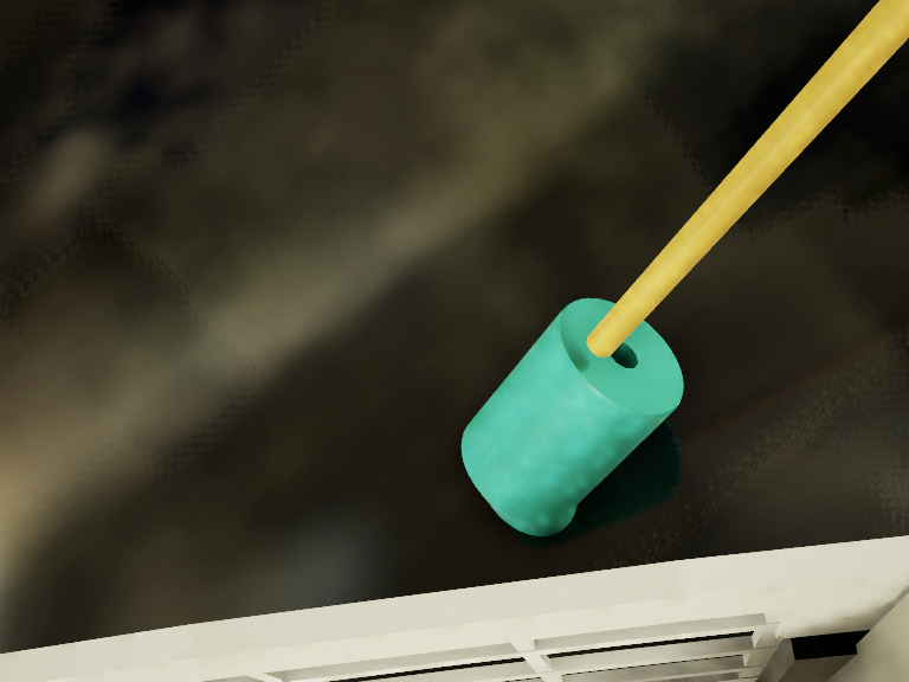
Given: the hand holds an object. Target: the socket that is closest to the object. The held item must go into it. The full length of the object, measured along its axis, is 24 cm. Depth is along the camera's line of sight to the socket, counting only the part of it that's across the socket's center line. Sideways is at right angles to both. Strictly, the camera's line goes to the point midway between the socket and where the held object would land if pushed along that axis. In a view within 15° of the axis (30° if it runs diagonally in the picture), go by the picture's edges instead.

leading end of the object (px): (595, 349)
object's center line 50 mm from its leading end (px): (823, 96)
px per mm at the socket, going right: 6.1
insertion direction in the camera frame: [-0.46, 0.62, 0.64]
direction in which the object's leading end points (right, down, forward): [-0.55, 0.68, 0.49]
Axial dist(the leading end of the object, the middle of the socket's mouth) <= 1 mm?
no
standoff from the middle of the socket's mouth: 3.7 mm
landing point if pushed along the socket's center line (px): (583, 363)
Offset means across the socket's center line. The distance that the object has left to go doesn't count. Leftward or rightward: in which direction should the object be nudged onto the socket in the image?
Rightward
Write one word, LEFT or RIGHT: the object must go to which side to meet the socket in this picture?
RIGHT
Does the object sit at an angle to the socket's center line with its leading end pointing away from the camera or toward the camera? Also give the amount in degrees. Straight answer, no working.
toward, 11°
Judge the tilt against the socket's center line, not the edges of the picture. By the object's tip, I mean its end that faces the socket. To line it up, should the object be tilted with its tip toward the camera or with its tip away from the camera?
Tilt it 11° with its tip away from the camera.
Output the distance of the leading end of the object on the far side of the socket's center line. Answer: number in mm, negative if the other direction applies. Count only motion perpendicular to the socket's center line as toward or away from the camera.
-9.4
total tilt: 11°
